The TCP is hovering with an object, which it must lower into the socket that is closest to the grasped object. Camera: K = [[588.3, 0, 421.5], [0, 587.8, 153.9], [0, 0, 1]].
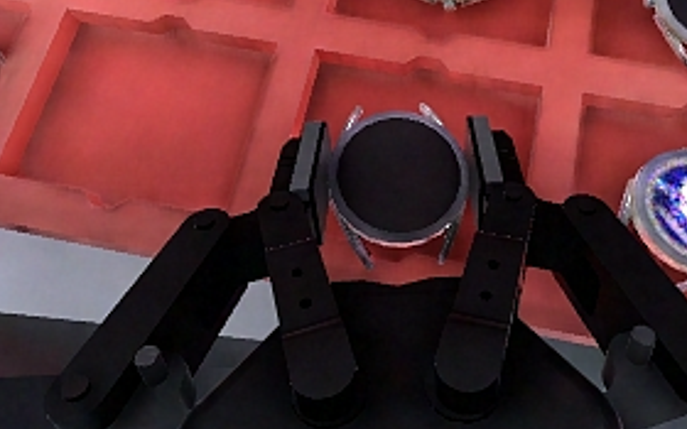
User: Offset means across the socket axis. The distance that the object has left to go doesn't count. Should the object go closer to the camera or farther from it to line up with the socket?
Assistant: Farther
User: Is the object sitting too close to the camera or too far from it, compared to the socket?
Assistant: Too close
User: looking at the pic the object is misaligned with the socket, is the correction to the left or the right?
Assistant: to the right
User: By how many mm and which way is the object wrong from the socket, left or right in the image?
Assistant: 5.9 mm left
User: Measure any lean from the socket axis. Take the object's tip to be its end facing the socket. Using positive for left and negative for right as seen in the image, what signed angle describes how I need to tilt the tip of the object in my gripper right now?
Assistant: -7.4°
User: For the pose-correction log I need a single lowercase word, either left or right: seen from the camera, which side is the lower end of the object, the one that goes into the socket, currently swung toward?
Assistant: left
